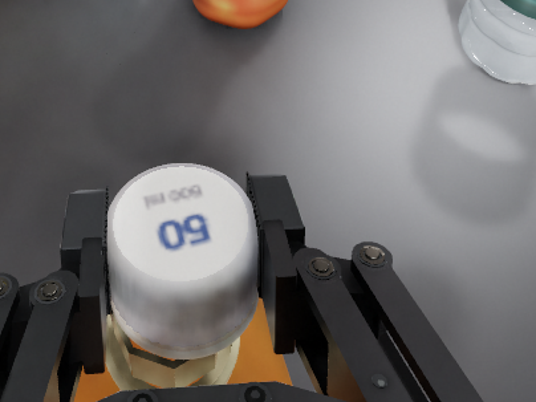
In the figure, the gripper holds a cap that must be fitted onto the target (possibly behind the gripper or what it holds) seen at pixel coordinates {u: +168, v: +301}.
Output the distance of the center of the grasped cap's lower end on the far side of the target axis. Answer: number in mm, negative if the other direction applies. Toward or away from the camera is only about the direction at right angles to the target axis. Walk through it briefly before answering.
Leading end at (183, 284), target at (168, 301)
Gap along the axis ≈ 8.3 mm
Pushed straight on, it lands at (184, 299)
Its miss has a component of 1.1 px farther from the camera
Scale that way ≈ 4.8 px/mm
Offset = 1.1 / 4.8 = 0.2 mm
Answer: 0.2
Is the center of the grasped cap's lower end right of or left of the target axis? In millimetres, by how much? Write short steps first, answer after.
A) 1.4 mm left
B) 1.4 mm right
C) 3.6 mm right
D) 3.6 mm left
Leading end at (183, 284), target at (168, 301)
Gap along the axis ≈ 8.3 mm
Pushed straight on, it lands at (184, 299)
Its miss has a component of 16.1 px right
Scale that way ≈ 4.46 px/mm
Offset = 16.1 / 4.46 = 3.6 mm
Answer: C
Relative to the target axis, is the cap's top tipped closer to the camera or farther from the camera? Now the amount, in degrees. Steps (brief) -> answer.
If it were straight, the cap would be seen about 20° from end-on
It's seen about 35° from end-on
Its top leans 35 - 20 = 15° farther from the camera, so its leading end points closer to the camera
Answer: farther, 15°
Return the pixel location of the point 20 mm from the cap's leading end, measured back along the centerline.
(180, 221)
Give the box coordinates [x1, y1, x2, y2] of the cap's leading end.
[109, 222, 259, 359]
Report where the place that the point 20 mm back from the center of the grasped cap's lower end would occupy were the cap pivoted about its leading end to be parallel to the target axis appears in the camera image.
(182, 246)
